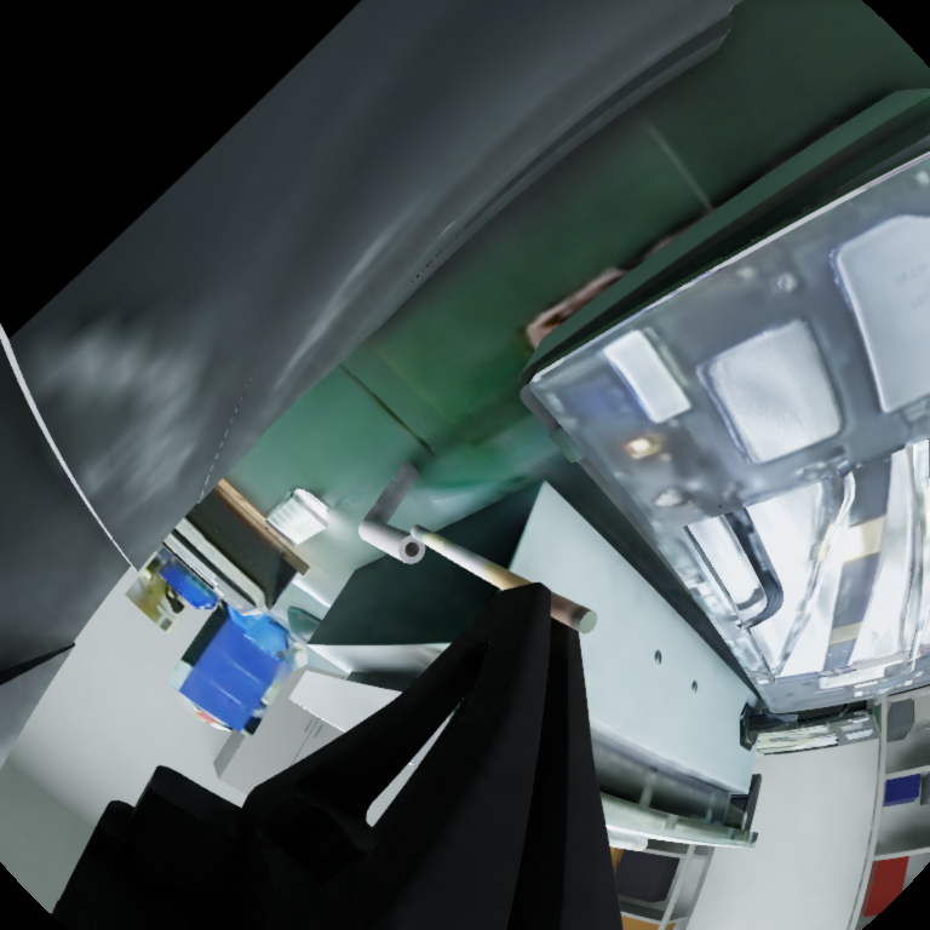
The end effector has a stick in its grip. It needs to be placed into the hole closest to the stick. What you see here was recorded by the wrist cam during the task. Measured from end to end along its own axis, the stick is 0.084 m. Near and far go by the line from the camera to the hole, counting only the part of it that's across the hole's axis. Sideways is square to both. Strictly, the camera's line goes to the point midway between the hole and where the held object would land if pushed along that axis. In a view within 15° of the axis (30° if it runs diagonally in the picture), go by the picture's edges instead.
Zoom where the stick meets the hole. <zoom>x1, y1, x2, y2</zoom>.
<zoom>360, 470, 490, 600</zoom>
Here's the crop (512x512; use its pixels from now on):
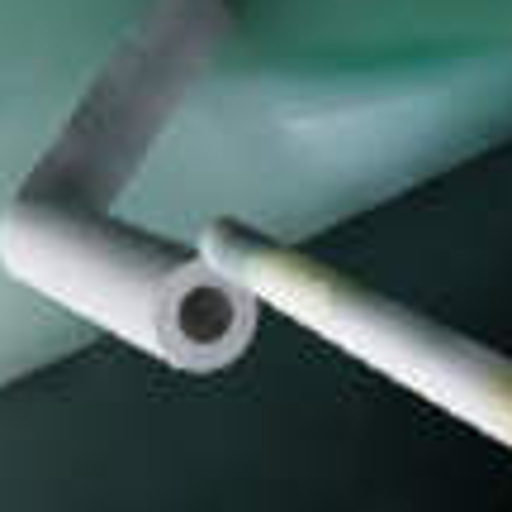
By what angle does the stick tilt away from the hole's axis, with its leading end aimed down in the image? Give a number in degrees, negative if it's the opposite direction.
-4.4
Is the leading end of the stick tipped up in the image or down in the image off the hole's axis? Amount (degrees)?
Up, 4.4°
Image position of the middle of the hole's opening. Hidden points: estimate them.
(205,314)
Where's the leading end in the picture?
(223,242)
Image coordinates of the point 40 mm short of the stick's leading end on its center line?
(443,366)
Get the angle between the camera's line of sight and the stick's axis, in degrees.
25.6°
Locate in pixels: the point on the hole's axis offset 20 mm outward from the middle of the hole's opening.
(306,360)
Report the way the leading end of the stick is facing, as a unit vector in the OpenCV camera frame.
[-0.48, -0.07, 0.88]
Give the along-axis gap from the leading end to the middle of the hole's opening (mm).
3.4 mm
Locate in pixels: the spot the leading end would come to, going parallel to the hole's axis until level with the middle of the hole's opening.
(207,236)
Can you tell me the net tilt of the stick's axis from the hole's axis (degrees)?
4.5°
